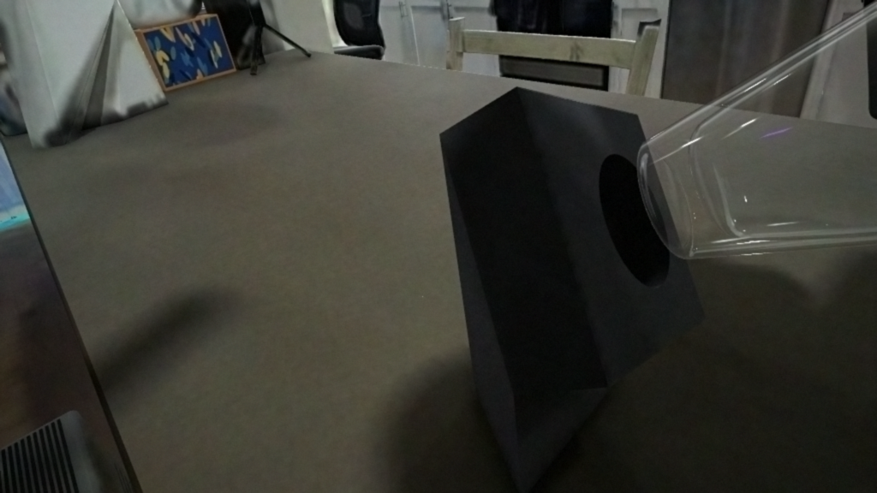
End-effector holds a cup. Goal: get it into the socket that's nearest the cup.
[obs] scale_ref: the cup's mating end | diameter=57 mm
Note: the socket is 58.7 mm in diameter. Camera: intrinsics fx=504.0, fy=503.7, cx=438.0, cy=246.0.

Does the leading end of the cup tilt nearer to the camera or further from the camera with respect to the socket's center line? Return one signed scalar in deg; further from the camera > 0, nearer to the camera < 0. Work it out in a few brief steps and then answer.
If it were straight, the cup would be seen about 72° from end-on
It's seen about 71° from end-on
Its rear end leans 72 - 71 = 1° nearer to the camera, so its leading end points further from the camera
=> +1
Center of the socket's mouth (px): [636, 219]
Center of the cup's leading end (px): [666, 199]
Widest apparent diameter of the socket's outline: 140 px
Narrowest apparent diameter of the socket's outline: 55 px
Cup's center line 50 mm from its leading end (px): [813, 152]
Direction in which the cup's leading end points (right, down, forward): [-0.68, 0.26, 0.69]
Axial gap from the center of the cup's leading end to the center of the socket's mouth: 13.4 mm
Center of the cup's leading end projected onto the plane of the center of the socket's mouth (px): [634, 210]
